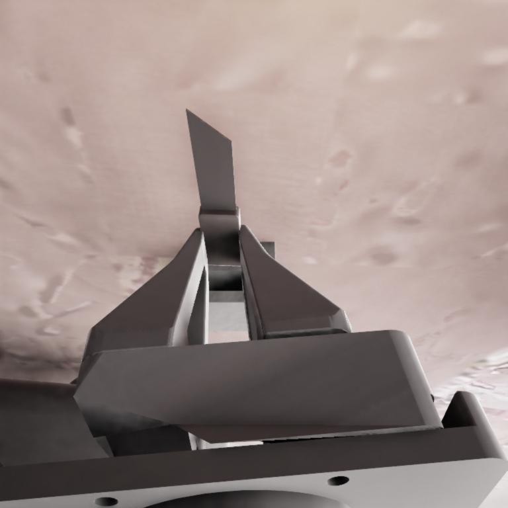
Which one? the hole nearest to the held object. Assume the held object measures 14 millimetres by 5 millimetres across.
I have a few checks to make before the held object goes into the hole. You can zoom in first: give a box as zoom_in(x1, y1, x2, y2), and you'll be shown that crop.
zoom_in(120, 150, 300, 330)
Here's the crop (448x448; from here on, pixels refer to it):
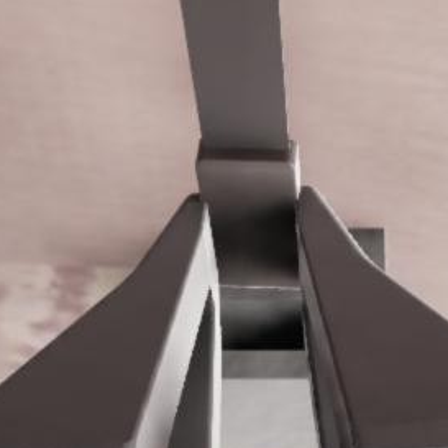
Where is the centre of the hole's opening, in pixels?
x=267, y=324
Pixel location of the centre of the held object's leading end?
x=260, y=277
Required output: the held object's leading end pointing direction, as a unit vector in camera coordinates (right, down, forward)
[0.02, 0.60, 0.80]
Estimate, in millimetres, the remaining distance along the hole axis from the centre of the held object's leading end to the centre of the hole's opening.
18.5 mm
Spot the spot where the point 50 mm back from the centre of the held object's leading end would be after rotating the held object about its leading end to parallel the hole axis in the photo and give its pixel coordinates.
x=233, y=39
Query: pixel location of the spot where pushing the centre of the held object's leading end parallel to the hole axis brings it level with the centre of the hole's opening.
x=267, y=340
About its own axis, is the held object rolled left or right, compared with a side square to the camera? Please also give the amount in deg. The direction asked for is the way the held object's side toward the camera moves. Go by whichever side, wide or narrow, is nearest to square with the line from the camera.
Left, 11°
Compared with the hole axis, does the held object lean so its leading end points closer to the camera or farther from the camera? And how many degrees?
0°
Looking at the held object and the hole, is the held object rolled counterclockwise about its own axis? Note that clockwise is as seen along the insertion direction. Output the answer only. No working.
No
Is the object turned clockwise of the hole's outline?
Yes.
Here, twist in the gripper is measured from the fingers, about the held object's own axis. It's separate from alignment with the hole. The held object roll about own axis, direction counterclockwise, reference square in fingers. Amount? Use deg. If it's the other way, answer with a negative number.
-8
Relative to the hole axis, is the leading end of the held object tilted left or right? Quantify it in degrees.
0°
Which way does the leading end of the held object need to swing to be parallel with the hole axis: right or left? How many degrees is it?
0°
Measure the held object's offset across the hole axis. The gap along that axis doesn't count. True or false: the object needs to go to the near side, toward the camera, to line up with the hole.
False
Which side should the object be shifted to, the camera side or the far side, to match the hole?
The far side, 3.2 mm.
